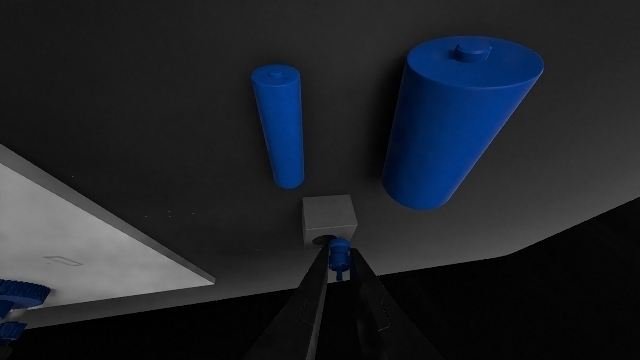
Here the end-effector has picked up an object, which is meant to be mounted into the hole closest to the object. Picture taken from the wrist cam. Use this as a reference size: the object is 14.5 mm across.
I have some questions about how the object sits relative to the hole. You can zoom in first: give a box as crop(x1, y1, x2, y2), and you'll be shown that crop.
crop(300, 200, 400, 300)
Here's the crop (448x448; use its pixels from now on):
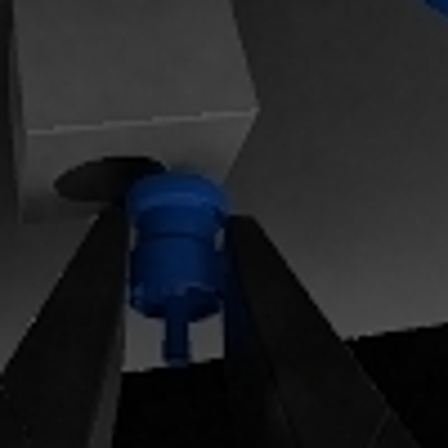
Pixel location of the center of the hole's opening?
[110, 179]
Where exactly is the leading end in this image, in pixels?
[176, 197]
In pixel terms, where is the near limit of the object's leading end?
[174, 171]
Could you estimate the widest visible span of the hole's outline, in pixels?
114 px
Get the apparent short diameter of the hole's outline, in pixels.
43 px
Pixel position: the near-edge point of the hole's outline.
[104, 157]
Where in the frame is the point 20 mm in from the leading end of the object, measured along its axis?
[176, 343]
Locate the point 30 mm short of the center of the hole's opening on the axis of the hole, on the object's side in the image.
[145, 409]
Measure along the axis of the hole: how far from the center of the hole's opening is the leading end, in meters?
0.004 m
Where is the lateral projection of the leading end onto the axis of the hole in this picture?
[114, 208]
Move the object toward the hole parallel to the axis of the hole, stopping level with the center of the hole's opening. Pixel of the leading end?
[170, 168]
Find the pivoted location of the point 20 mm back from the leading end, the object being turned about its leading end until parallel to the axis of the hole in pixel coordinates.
[206, 347]
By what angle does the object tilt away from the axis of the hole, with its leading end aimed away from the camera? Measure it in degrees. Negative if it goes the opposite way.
8
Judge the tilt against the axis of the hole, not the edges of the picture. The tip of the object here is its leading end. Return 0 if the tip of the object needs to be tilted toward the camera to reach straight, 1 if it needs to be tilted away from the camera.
0
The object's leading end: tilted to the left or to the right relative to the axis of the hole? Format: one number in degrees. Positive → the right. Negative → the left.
11
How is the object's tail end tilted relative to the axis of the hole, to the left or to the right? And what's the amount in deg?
Left, 11°
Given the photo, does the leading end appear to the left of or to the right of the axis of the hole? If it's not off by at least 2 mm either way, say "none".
Right
